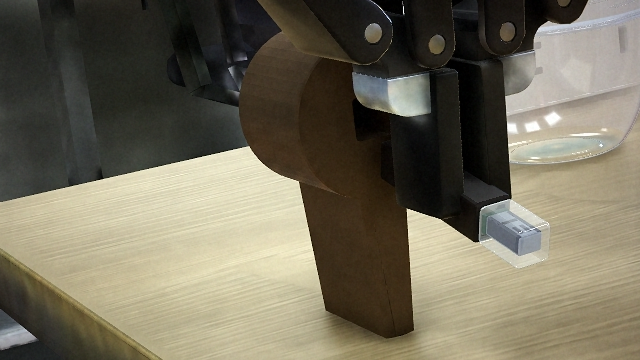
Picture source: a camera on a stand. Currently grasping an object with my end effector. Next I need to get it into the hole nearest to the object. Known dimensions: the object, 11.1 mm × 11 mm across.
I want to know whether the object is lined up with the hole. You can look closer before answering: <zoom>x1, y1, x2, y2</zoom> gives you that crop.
<zoom>310, 40, 530, 260</zoom>
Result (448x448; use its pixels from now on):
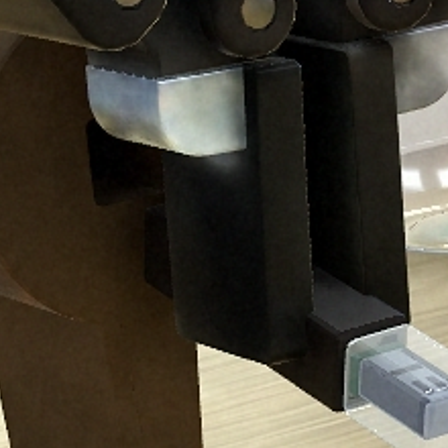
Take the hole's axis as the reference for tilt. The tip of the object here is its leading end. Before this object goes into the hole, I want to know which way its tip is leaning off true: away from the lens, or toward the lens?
Toward the lens
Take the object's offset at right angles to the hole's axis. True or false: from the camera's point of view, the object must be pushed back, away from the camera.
False
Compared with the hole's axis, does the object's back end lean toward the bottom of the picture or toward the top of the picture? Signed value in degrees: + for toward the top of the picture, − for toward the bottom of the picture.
-12.4
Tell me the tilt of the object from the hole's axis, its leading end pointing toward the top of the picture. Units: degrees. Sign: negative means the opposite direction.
12.4
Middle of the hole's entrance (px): [128, 155]
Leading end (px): [175, 234]
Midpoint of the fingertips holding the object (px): [291, 329]
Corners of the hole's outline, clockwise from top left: [83, 120], [162, 103], [172, 190], [95, 208]
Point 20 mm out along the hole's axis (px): [203, 172]
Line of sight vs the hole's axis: 29.2°
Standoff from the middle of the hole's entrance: 5.2 mm
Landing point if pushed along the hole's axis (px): [156, 230]
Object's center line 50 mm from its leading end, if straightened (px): [379, 288]
